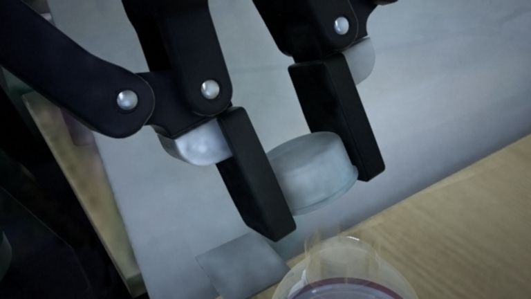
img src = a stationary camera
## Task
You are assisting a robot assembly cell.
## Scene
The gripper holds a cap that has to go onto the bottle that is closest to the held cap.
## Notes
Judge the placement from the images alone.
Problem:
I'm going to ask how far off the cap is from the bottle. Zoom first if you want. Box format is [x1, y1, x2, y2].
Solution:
[230, 89, 440, 299]
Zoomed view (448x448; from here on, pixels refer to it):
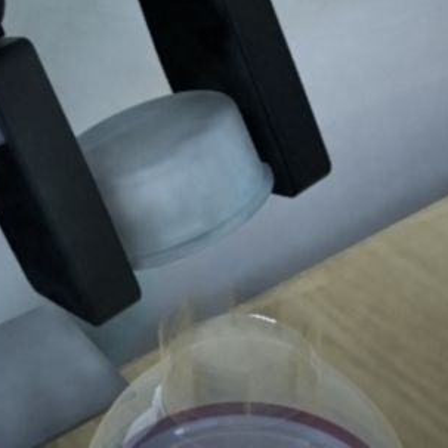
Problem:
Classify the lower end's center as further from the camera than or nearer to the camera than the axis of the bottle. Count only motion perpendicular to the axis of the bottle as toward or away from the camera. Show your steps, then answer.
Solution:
Lower end at (171, 212), bottle at (238, 328)
Gap along the axis ≈ 30.2 mm
Pushed straight on, it lands at (183, 371)
Its miss has a component of 41.1 px nearer to the camera
Scale that way ≈ 4.68 px/mm
Offset = 41.1 / 4.68 = 8.8 mm
Answer: Nearer
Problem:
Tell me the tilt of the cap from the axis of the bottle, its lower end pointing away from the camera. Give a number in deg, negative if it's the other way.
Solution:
-13
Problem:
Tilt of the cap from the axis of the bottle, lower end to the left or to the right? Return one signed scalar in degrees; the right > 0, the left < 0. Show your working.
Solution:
Lower end at (171, 212)
10 mm back along its center line: (144, 149)
If it were straight, that would be at (166, 152)
The difference has a component of 22.8 px to the left
At about 7.59 px/mm, that's 22.8 / 7.59 = 3.0 mm
Its top leans asin(3.0 / 10) = 17° that way, so its lower end points to the right
Answer: 17
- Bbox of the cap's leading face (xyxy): [73, 159, 274, 274]
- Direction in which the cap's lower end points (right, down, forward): [0.39, 0.87, 0.29]
